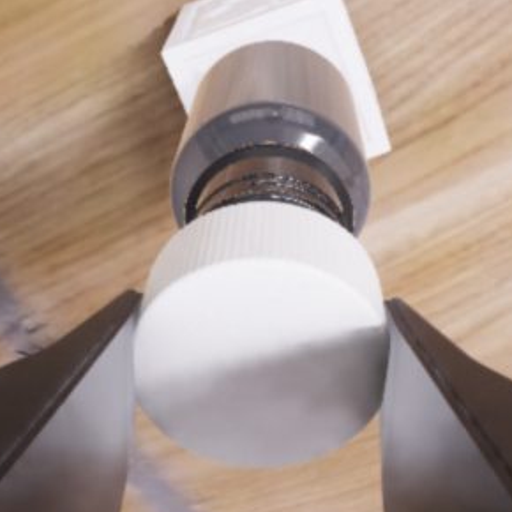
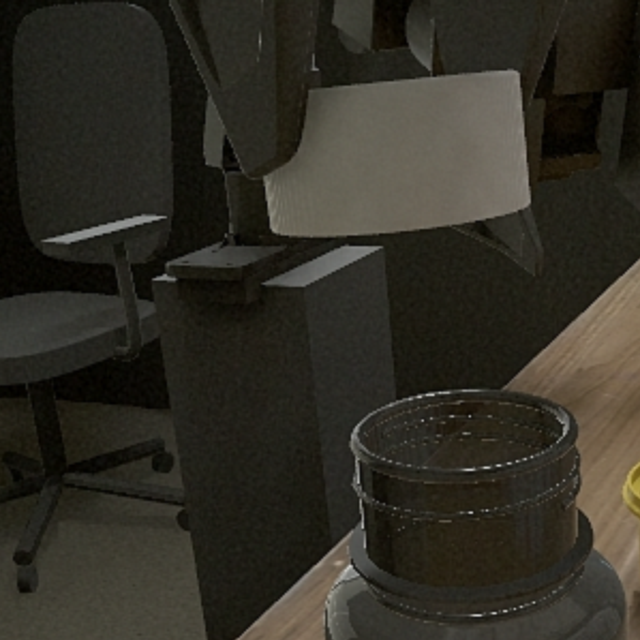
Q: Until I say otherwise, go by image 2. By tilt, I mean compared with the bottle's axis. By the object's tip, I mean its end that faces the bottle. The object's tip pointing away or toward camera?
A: toward
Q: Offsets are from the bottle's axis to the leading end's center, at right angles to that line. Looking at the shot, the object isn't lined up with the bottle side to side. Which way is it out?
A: Left
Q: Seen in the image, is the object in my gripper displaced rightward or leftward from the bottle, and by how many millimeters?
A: Leftward, 7 mm
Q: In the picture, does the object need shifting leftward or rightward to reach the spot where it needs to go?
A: It needs shifting rightward.
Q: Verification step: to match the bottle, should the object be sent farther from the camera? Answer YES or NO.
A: NO
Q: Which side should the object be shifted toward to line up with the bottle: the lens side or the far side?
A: the lens side
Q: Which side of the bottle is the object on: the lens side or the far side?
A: the far side
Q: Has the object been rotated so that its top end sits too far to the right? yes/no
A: no
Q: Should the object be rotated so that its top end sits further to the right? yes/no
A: yes
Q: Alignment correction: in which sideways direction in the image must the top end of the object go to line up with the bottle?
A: Right
